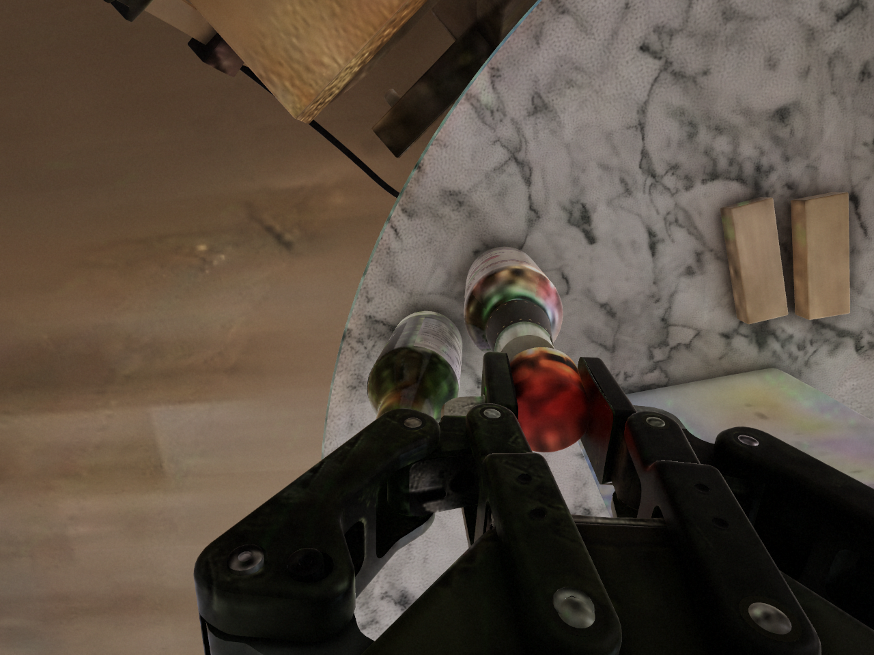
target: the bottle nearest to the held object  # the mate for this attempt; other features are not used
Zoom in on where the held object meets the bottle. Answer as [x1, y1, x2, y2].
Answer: [440, 290, 600, 450]
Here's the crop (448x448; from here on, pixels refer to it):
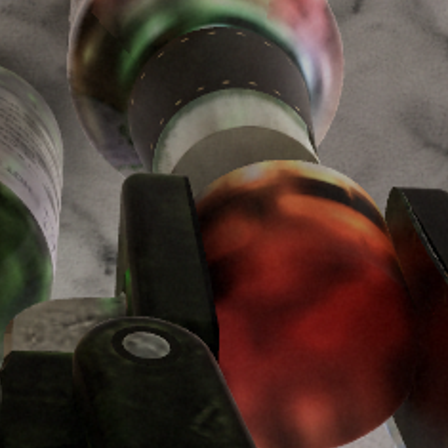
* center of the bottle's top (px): (247, 206)
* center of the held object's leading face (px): (278, 256)
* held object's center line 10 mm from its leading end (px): (290, 304)
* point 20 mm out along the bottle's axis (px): (264, 262)
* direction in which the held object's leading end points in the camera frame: [0.04, -0.41, 0.91]
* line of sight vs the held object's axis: 31°
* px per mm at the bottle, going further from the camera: 7.5
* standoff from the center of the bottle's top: 20 mm
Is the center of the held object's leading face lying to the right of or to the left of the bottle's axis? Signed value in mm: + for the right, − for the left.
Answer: 2
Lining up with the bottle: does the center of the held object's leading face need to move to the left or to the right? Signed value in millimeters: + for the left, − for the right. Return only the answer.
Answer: 2
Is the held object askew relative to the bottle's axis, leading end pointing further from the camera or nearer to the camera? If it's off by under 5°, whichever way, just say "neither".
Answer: nearer
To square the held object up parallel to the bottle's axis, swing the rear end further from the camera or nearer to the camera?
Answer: nearer
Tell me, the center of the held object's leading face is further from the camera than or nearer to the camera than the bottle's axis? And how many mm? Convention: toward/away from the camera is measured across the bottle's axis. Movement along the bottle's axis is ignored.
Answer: 0 mm
